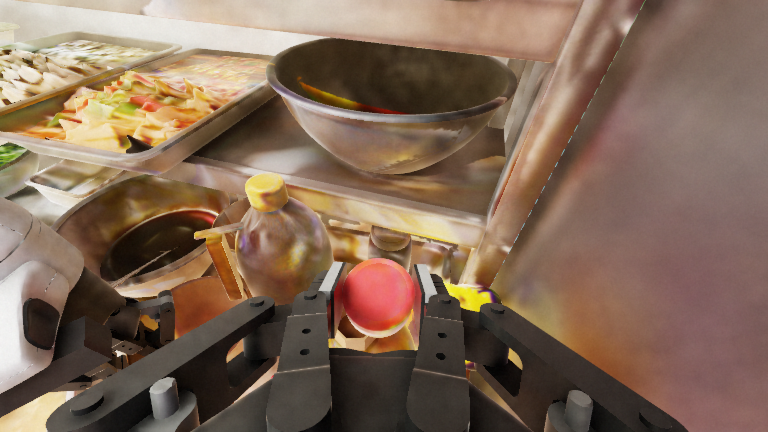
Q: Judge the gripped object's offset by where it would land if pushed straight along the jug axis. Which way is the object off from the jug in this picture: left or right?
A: right

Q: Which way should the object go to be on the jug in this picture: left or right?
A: left

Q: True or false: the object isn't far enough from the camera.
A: True

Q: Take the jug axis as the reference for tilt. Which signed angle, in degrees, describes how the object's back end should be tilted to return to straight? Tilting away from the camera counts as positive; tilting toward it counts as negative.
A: +15°

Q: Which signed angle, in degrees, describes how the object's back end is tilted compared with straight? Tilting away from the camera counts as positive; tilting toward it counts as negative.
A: -15°

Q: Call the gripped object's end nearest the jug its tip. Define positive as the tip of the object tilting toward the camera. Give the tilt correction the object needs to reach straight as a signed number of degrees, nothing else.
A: 15
